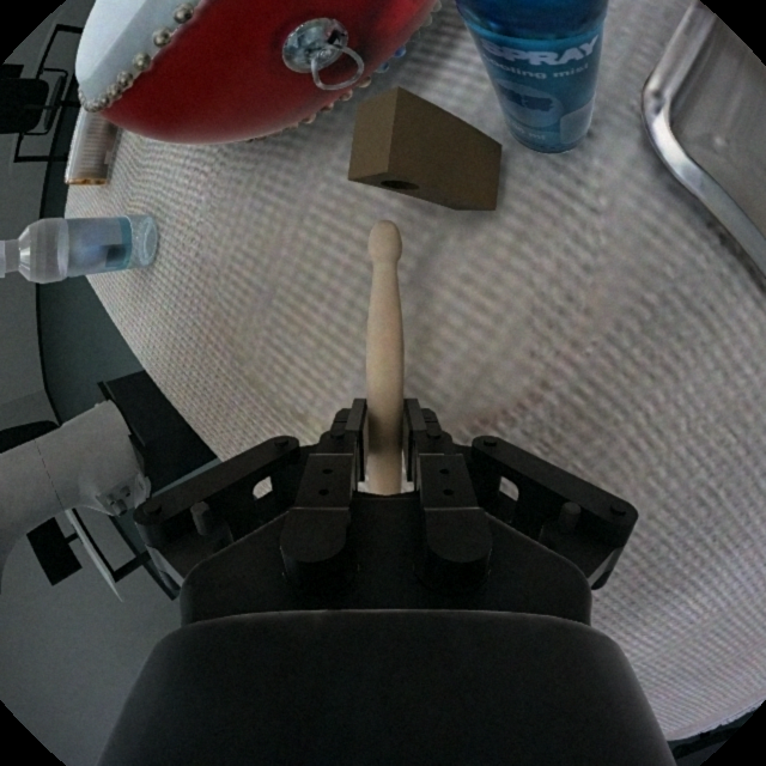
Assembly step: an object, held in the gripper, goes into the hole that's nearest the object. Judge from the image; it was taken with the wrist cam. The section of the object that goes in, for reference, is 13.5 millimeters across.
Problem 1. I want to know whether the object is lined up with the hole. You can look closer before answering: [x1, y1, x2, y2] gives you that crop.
[290, 160, 490, 360]
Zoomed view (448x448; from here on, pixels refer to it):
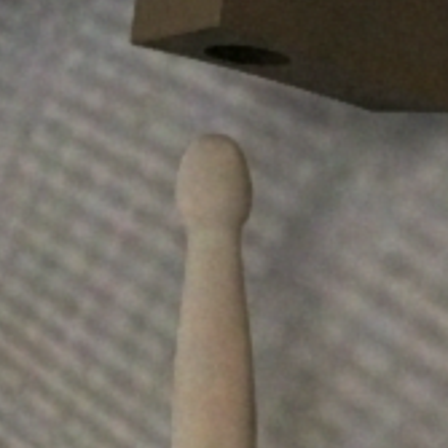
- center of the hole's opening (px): [247, 55]
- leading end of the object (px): [214, 134]
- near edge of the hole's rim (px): [249, 46]
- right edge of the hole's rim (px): [291, 61]
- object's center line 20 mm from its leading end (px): [214, 244]
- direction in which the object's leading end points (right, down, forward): [0.00, -0.96, -0.28]
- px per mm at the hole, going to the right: 6.1
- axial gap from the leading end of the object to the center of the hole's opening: 13.3 mm
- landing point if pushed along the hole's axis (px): [222, 62]
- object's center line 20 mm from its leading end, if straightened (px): [201, 244]
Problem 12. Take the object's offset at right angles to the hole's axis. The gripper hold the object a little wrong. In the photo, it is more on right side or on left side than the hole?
Left side
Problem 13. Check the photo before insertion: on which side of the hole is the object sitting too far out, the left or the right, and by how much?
The left, 4.1 mm
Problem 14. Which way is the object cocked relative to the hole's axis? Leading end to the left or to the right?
left
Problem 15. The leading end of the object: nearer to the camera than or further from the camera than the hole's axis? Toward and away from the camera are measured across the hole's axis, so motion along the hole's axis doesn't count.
further
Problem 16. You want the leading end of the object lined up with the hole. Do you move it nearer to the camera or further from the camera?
nearer
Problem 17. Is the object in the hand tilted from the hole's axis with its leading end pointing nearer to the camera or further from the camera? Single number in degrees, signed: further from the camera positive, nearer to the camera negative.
4
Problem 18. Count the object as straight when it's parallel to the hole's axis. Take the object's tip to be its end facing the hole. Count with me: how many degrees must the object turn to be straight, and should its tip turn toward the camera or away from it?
4 degrees, toward the camera.
